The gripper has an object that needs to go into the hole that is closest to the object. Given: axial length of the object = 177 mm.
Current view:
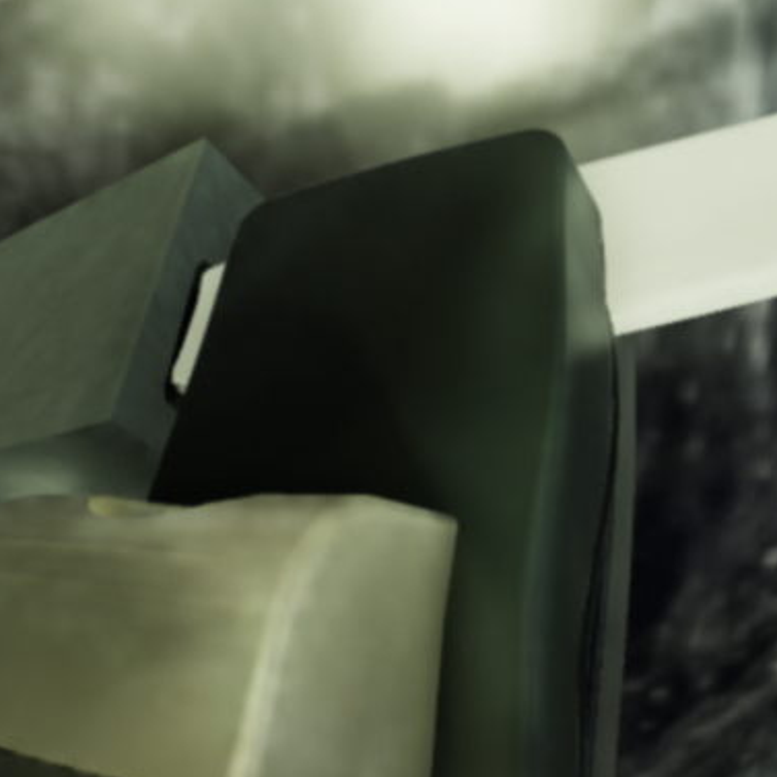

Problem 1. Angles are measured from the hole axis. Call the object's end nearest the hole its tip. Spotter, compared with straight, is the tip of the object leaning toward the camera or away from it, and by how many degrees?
Toward the camera, 3°
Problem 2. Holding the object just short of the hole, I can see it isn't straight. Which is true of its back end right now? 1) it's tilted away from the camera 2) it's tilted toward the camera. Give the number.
1
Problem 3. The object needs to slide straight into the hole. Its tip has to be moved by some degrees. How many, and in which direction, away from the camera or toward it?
3 degrees, away from the camera.
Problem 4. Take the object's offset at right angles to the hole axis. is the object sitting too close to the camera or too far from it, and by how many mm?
too close to the camera, 6.2 mm
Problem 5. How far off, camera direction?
6.2 mm too close to the camera.
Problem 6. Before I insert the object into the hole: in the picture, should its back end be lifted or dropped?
Lifted
